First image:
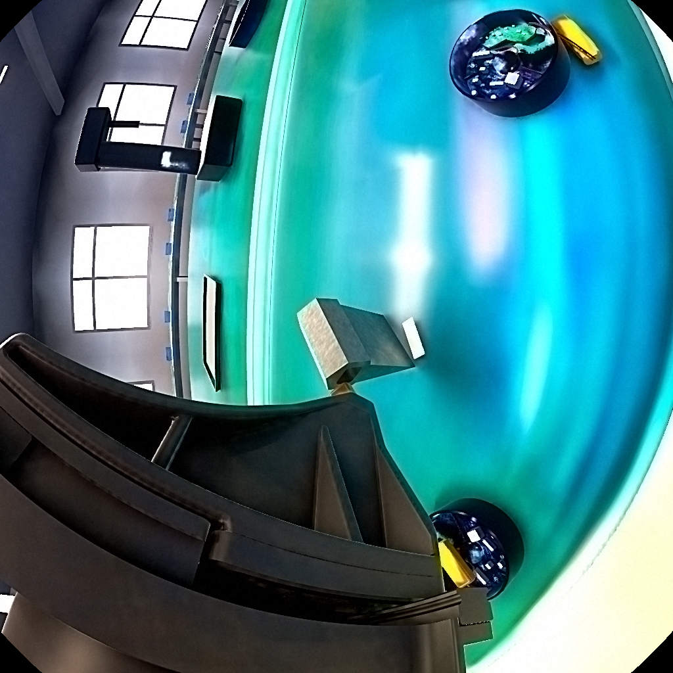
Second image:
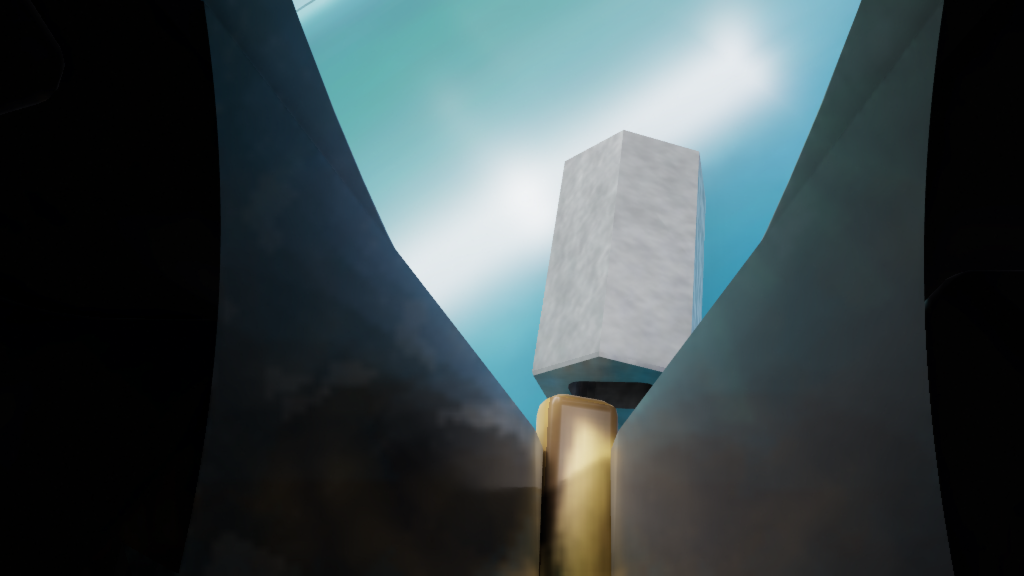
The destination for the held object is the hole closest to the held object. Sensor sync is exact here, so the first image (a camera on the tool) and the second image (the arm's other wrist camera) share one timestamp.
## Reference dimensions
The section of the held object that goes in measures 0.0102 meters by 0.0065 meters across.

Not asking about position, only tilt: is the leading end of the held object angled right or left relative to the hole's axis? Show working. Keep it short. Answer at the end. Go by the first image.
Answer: Leading end at (338, 388)
10 mm back along its center line: (349, 406)
If it were straight, that would be at (347, 407)
The difference has a component of 2.3 px right
At about 2.36 px/mm, that's 2.3 / 2.36 = 1.0 mm
Its rear end leans asin(1.0 / 10) = 6° that way, so its leading end points left
Answer: left
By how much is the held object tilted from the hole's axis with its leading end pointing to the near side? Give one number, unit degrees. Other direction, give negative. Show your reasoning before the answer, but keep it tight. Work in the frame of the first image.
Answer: If it were straight, the held object would be seen about 67° from end-on
It's seen about 67° from end-on
Its rear end leans 67 - 67 = 0°
Answer: 0
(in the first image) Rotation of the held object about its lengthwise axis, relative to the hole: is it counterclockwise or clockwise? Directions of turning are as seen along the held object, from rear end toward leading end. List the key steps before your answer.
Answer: Across its leading end, its midline runs from (330, 394) to (347, 381)
Matched to the hole, that would run from (334, 394) to (343, 381)
So it's rolled about 35° clockwise
Answer: clockwise
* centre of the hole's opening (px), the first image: (348, 375)
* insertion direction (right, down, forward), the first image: [-0.38, -0.76, 0.53]
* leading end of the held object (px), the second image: (577, 402)
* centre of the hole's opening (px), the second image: (615, 395)
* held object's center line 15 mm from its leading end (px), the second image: (573, 516)
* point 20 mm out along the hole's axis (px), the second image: (602, 541)
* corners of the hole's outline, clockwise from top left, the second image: (564, 380), (657, 382), (666, 409), (578, 407)
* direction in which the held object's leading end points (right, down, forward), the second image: [0.07, -0.88, 0.46]
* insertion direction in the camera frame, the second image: [0.15, -0.85, 0.50]
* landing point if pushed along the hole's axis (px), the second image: (580, 379)
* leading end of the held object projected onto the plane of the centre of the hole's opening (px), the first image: (335, 382)
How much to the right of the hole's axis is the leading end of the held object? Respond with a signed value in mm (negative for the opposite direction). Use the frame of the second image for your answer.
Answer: -5.1
